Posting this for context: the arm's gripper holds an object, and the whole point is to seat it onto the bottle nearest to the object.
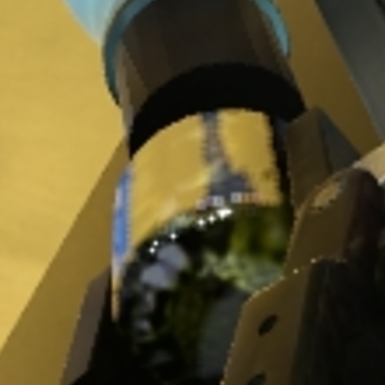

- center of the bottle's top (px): x=220, y=142
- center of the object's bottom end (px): x=227, y=209
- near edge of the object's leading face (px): x=201, y=112
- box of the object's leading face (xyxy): [115, 109, 339, 299]
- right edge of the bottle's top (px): x=311, y=117
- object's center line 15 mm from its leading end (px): x=234, y=259
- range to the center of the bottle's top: 19.7 cm
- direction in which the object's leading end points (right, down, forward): [-0.07, -0.54, 0.84]
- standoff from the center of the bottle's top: 14 mm
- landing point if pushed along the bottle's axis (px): x=214, y=161
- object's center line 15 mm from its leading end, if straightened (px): x=243, y=266

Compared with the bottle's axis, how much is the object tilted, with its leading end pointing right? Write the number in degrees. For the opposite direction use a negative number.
4

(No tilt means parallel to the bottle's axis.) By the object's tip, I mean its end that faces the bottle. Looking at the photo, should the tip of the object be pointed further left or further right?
It should be pointed further left.

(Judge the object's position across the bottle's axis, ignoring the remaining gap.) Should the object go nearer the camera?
Yes

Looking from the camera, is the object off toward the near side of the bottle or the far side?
Far side

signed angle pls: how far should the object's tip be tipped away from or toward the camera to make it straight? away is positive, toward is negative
-7°

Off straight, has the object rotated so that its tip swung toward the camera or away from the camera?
Away from the camera
